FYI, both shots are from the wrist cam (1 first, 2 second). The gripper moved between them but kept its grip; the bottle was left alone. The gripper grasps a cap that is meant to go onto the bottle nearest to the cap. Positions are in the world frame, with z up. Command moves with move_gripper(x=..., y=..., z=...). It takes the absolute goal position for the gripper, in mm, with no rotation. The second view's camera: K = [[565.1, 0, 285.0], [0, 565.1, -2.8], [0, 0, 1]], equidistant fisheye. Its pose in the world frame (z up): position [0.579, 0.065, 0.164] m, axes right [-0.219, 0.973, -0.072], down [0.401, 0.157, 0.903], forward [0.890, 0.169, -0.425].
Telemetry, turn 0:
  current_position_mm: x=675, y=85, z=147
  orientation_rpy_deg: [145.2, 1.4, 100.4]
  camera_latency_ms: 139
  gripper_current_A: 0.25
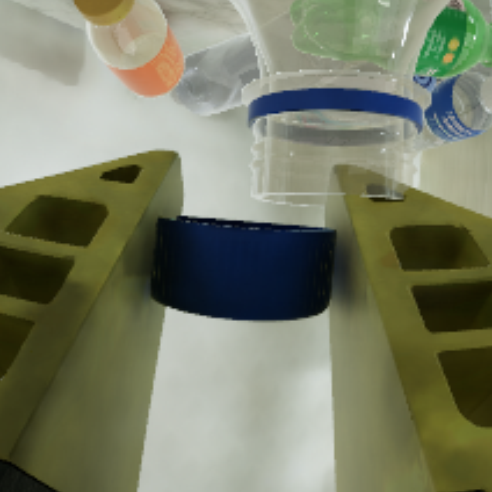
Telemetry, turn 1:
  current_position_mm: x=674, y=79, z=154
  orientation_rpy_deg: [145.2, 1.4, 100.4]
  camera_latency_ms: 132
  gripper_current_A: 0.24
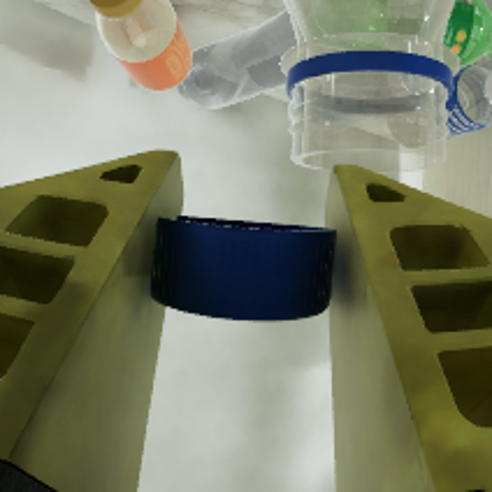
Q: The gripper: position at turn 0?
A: x=675, y=85, z=147

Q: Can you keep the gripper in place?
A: move_gripper(x=674, y=79, z=154)
